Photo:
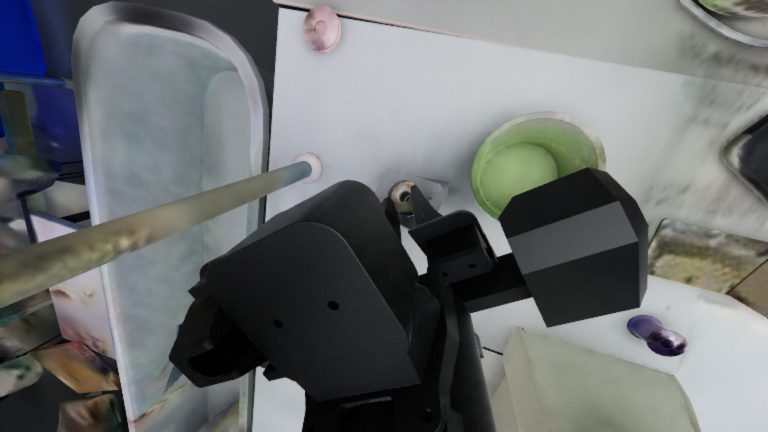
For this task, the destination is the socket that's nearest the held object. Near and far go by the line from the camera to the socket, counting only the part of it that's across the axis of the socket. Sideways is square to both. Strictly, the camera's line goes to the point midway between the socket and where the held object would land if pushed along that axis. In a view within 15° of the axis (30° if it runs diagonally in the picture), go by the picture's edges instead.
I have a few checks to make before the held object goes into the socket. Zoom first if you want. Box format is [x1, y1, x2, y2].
[370, 160, 470, 260]
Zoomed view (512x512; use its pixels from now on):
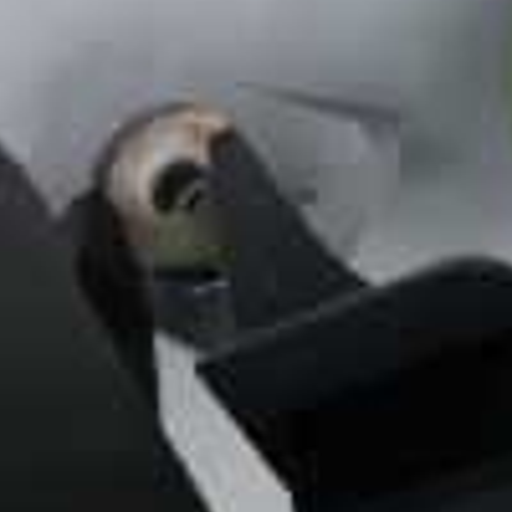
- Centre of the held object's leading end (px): (207, 214)
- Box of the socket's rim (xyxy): [88, 103, 228, 248]
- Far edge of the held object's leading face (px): (157, 173)
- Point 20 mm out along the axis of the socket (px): (87, 116)
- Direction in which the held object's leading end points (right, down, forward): [0.52, 0.24, 0.82]
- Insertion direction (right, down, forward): [0.54, 0.35, 0.77]
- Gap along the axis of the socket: 3 mm
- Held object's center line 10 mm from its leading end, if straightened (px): (174, 187)
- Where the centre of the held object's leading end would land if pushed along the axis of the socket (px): (218, 223)

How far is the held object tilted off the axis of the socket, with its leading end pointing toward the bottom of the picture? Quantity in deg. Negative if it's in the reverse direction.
-4

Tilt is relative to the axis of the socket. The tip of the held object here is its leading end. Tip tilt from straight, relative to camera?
6° away from the camera.

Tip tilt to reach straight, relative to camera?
6° toward the camera.

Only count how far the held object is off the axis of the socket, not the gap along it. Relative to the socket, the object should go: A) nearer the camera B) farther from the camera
B

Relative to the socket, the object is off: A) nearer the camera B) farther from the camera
A
